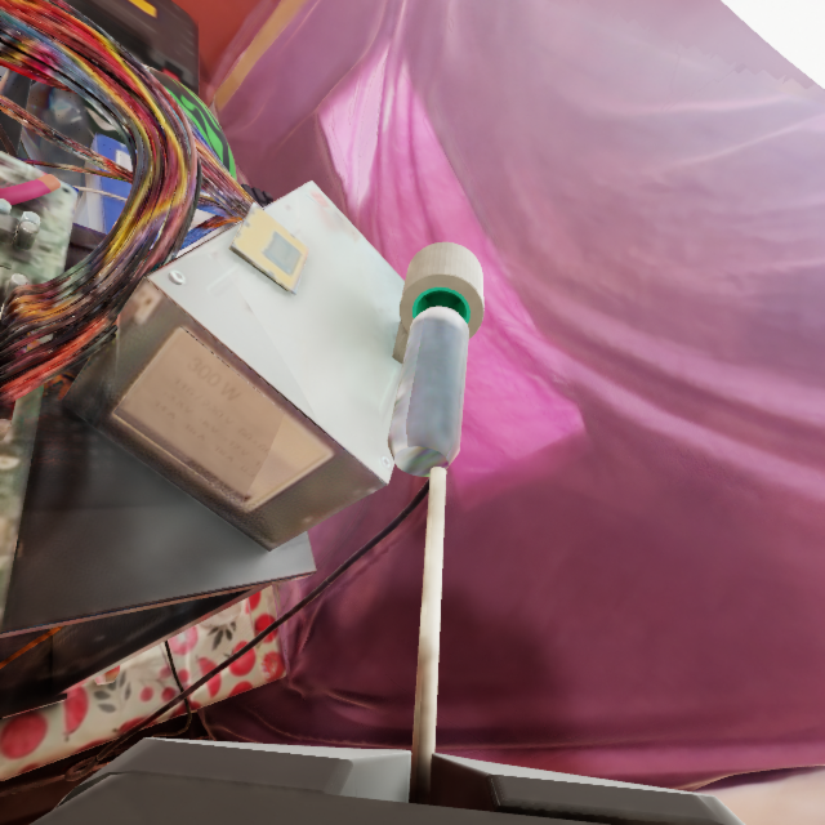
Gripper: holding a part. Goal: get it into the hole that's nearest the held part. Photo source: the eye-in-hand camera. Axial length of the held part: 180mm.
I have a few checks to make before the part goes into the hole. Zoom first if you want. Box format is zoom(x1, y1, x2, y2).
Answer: zoom(320, 180, 640, 500)
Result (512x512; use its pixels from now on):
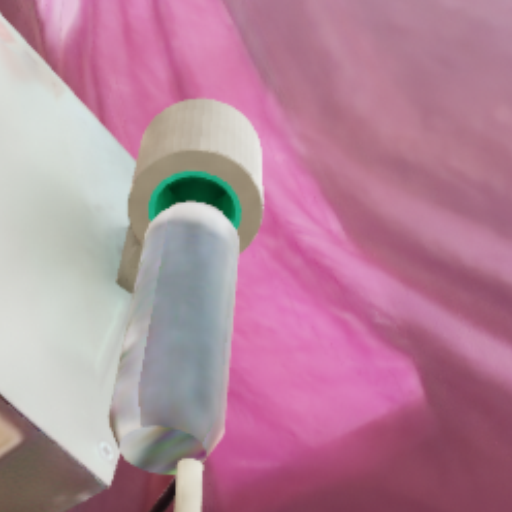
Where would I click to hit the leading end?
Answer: (193, 229)
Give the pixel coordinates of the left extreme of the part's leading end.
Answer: (154, 226)
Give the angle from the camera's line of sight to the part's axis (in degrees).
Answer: 39.9°
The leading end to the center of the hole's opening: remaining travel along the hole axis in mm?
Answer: 34 mm
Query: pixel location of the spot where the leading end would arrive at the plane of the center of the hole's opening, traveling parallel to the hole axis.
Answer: (200, 163)
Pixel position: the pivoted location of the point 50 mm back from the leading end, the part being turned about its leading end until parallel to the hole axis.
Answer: (180, 370)
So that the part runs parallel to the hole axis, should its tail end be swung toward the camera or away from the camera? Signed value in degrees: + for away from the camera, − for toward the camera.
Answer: -8.5
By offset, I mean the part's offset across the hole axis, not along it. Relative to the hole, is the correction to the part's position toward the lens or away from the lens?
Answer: Away from the lens
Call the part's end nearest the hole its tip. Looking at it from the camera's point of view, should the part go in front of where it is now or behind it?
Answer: behind
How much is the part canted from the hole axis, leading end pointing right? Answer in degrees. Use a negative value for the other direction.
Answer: 0.5
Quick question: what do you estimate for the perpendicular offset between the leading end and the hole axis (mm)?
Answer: 15 mm
